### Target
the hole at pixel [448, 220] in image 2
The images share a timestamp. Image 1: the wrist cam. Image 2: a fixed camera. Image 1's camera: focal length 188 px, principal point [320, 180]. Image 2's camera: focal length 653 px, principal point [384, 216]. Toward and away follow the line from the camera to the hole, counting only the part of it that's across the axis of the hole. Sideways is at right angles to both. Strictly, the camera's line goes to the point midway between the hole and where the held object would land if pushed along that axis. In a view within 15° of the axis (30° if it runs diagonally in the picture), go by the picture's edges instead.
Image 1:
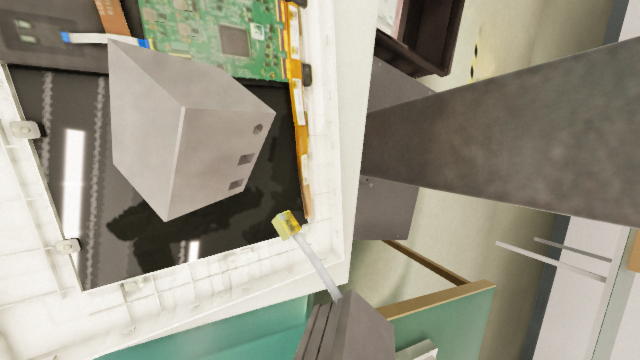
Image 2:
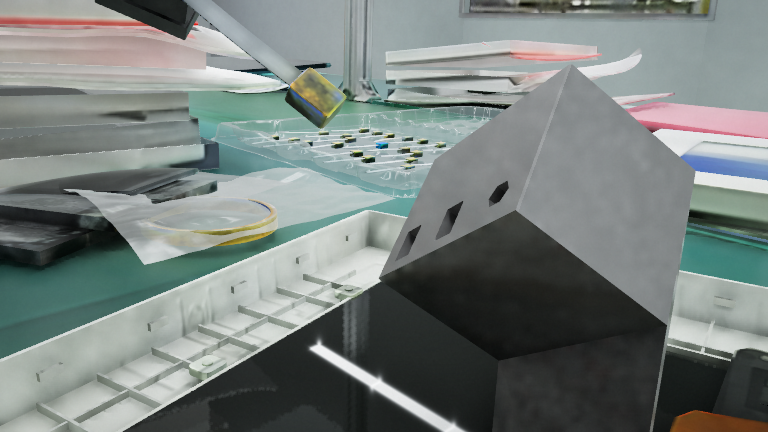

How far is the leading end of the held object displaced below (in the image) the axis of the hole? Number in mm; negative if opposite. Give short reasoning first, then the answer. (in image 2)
Leading end at [334, 113], hole at [448, 220]
Gap along the axis ≈ 35.5 mm
Pushed straight in, it lands at [450, 199]
Its miss has a component of 18.4 px up in the image
Scale that way ≈ 4.15 px/mm
Offset = 18.4 / 4.15 = 4.4 mm
So: -4.4
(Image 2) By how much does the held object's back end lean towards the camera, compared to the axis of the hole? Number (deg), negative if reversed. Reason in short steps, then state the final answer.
If it were straight, the held object would be seen about 84° from end-on
It's seen about 98° from end-on
Its back end leans 98 - 84 = 14° farther from the camera, so its leading end points closer to the camera
So: -14
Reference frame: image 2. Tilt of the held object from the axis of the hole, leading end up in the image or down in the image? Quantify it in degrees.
3° down
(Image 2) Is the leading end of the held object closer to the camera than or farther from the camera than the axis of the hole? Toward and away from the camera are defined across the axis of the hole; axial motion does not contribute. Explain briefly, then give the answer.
Image 2: leading end at [334, 113], hole at [448, 220]
Image 1: leading end at [280, 215], hole at [246, 159]
Let g be the gap along the axis, d the offset away from image 2's camera, and s the offset downward in image 2
s ≈ -4.4 mm
In image 2 it looks 36.2 mm out along the axis: 0.94 g + 0.33 d = 36.2
In image 1 it looks 8.6 mm across the axis (down is positive): 1.0 d - 0.06 s = 8.6
Solving: g = 35.6 mm, d = 8.3 mm
So: Farther
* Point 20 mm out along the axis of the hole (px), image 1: [272, 183]
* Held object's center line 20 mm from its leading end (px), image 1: [303, 252]
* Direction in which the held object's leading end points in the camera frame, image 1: [-0.57, -0.78, 0.25]
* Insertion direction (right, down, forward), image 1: [-0.75, -0.63, 0.19]
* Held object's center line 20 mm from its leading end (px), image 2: [268, 59]
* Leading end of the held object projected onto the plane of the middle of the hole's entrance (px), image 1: [230, 168]
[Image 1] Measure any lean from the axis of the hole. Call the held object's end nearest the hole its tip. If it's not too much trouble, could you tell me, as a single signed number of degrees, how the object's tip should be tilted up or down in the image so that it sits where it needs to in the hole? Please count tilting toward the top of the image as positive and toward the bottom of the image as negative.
-14°
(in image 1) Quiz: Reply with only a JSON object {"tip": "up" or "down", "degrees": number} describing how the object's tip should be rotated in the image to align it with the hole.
{"tip": "down", "degrees": 14}
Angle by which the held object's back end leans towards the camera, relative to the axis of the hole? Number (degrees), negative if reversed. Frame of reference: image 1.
1
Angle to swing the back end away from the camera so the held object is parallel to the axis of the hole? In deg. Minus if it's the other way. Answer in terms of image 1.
1
